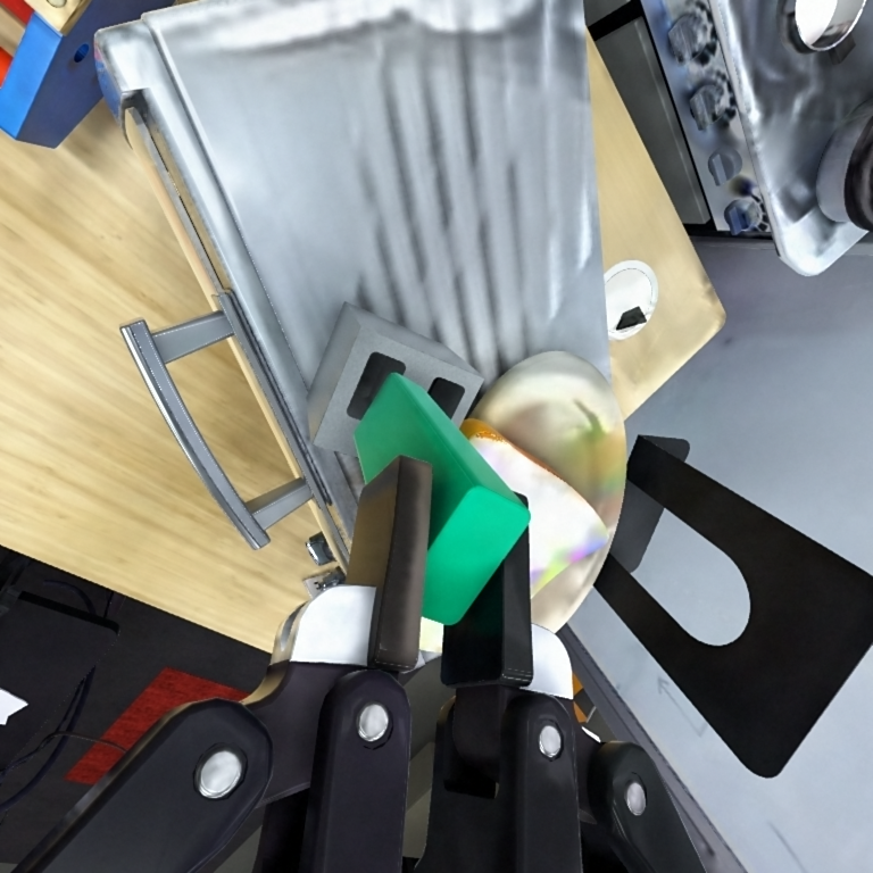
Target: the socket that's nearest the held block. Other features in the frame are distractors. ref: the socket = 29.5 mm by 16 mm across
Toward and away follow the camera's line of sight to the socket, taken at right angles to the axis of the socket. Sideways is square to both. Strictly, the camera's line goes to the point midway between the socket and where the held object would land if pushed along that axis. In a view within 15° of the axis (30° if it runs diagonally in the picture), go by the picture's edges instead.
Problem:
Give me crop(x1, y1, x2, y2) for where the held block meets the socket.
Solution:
crop(130, 270, 560, 700)
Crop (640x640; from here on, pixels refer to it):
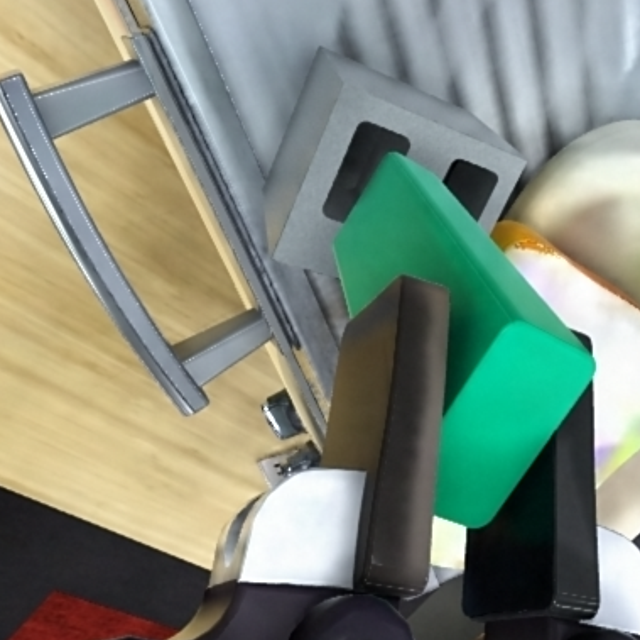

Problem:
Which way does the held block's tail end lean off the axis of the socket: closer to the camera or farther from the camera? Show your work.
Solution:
Leading end at [385, 213]
50 mm back along its center line: [429, 299]
If it were straight, that would be at [439, 318]
The difference has a component of 20.8 px closer to the camera
At about 4.64 px/mm, that's 20.8 / 4.64 = 4.5 mm
Its tail end leans asin(4.5 / 50) = 5° that way, so its leading end points farther from the camera
=> Closer

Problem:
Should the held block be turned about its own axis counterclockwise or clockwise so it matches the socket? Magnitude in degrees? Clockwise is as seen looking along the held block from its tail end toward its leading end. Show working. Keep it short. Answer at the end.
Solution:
Across its leading end, its midline runs from [355, 261] to [416, 163]
Matched to the socket, that would run from [362, 264] to [408, 159]
So it's rolled about 8° clockwise
=> Counterclockwise, 8 degrees

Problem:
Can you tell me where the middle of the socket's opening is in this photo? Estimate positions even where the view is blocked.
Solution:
[366, 177]

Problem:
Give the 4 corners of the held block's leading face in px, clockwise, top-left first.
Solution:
[389, 147], [441, 178], [381, 274], [328, 248]

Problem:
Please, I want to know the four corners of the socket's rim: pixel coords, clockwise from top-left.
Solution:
[360, 118], [413, 139], [371, 232], [319, 215]

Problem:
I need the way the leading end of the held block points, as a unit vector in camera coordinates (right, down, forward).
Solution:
[-0.25, -0.35, 0.90]

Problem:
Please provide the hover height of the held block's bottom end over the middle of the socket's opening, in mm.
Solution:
26.1 mm

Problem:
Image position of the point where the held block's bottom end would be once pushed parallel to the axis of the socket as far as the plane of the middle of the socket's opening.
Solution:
[366, 177]
